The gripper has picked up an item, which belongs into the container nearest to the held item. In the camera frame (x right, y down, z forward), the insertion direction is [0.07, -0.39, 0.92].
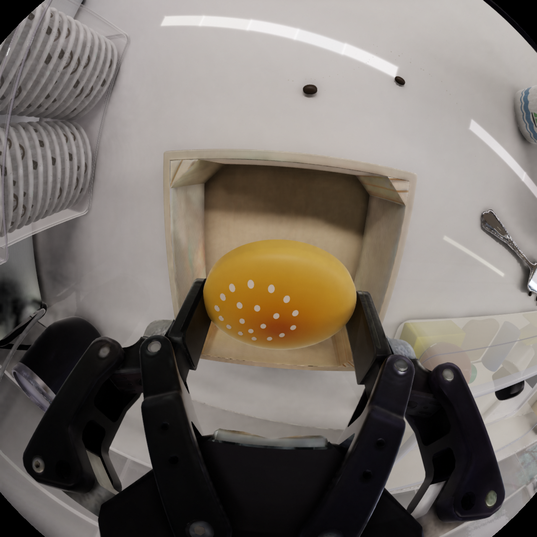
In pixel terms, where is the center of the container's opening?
[281, 281]

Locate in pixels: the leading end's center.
[279, 296]

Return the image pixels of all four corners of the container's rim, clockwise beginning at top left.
[169, 159], [410, 180], [359, 366], [185, 351]

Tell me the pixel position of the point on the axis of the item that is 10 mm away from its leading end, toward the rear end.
[278, 313]

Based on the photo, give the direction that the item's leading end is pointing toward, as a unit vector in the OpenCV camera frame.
[0.07, -0.69, 0.72]

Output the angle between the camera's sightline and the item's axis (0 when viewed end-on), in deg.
50

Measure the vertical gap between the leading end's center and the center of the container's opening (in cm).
1.9

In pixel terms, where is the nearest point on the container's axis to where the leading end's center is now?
[280, 299]

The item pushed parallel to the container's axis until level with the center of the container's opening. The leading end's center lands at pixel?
[280, 278]

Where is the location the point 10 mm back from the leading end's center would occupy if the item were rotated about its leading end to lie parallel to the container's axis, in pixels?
[279, 307]

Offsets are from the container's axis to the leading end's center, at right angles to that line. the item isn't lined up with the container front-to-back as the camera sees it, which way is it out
forward, toward the camera

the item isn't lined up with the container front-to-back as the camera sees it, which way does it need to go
back, away from the camera

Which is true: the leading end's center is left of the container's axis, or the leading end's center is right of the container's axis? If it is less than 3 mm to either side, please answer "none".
none

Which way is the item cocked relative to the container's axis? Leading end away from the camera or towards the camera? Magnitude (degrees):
21° towards
